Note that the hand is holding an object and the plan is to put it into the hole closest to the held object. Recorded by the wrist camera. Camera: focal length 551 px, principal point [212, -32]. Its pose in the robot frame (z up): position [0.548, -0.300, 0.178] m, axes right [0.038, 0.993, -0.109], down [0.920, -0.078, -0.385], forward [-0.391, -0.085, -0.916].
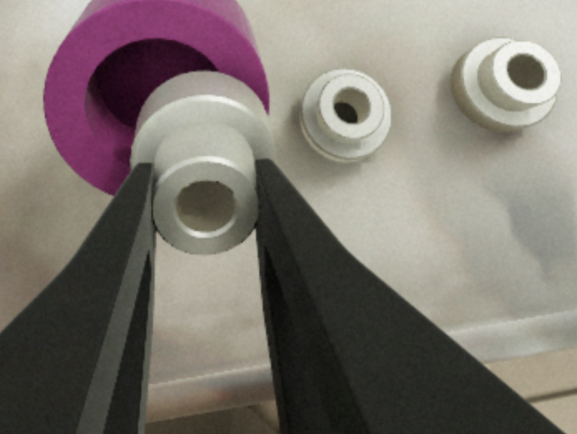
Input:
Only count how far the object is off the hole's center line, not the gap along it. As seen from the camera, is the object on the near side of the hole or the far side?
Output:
far

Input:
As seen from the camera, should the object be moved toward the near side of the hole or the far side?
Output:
near

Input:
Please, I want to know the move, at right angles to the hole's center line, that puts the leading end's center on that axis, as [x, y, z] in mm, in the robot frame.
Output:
[-4.6, -9.5, 4.5]

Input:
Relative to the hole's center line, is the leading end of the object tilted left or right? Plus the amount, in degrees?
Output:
1 degree left

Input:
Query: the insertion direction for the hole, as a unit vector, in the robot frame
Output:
[-0.59, -0.09, -0.80]

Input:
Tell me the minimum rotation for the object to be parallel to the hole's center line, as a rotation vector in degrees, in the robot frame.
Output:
[0, 0, 0]
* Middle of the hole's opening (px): [156, 106]
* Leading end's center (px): [202, 132]
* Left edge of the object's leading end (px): [136, 129]
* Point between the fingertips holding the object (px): [204, 185]
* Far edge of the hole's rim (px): [153, 171]
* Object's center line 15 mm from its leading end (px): [204, 172]
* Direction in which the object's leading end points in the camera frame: [-0.04, -0.22, 0.97]
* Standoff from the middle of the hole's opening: 2.0 mm
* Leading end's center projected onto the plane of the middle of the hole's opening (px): [202, 128]
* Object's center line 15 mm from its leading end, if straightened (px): [203, 172]
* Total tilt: 1 degree
